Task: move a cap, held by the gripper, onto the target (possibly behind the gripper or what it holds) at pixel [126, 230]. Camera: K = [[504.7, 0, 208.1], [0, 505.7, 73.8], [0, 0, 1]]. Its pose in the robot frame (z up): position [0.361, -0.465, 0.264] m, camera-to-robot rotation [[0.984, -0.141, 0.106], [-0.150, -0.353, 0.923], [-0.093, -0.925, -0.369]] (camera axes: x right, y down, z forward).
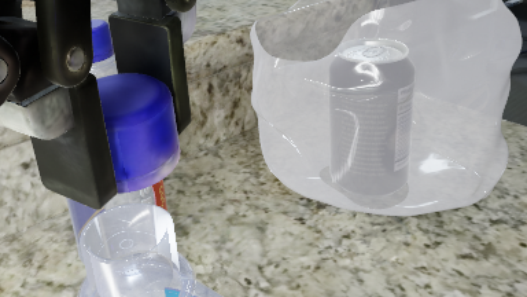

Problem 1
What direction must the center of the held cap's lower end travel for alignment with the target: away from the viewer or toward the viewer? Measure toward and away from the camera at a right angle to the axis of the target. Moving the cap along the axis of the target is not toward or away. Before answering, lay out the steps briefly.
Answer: Bottom at (128, 158), target at (126, 230)
Gap along the axis ≈ 12.3 mm
Pushed straight on, it lands at (134, 193)
Its miss has a component of 34.4 px away from the viewer
Scale that way ≈ 2.07 px/mm
Offset = 34.4 / 2.07 = 16.6 mm
Answer: toward
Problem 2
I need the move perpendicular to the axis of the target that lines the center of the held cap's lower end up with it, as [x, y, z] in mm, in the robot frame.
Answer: [-2.2, -16.9, 0.0]
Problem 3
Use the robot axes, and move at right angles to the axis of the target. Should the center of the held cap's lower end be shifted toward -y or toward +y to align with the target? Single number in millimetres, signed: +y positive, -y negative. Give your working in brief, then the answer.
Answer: Move to the right ≈ -3.9 mm, along [1.00, 0.10, 0.00]
Move away from the viewer ≈ -16.6 mm, along [-0.10, 1.00, 0.00]
y: -3.9 × 0.1 + -16.6 × 1.0 = -17.0 mm
Answer: -17.0
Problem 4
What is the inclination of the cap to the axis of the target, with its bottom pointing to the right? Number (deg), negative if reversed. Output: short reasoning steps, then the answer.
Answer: Bottom at (128, 158)
20 mm back along its center line: (116, 99)
If it were straight, that would be at (117, 96)
The difference has a component of 1.1 px to the left
At about 3.68 px/mm, that's 1.1 / 3.68 = 0.3 mm
Its top leans asin(0.3 / 20) = 1° that way, so its bottom points to the right
Answer: 1
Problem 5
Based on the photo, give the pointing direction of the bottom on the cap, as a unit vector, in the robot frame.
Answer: [0.00, 0.11, -0.99]
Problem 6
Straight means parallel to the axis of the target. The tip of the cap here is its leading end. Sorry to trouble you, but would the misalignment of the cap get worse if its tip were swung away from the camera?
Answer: Yes
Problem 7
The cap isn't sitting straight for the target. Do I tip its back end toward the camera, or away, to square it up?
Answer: Away
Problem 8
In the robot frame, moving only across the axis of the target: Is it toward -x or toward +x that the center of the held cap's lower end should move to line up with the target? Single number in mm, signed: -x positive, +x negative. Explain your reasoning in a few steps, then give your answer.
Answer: Move to the right ≈ -3.9 mm, along [1.00, 0.10, 0.00]
Move away from the viewer ≈ -16.6 mm, along [-0.10, 1.00, 0.00]
x: -3.9 × 1.0 + -16.6 × -0.1 = -2.2 mm
Answer: 2.2
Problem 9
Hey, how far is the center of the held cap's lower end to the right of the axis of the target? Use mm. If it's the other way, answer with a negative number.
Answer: 3.9
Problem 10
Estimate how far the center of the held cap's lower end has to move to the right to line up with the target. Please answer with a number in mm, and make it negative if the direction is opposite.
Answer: -3.9
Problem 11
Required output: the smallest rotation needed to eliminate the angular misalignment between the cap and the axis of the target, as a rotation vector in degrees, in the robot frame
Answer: [-6, 0, 0]
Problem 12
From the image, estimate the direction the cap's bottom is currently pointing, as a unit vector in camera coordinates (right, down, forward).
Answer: [0.08, 0.88, 0.47]
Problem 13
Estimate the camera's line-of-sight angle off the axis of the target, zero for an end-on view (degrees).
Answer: 53°
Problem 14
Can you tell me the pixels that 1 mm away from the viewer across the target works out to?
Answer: 2.3
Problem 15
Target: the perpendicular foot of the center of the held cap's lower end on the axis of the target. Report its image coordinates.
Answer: (119, 192)
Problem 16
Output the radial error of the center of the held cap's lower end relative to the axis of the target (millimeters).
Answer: 17.0 mm
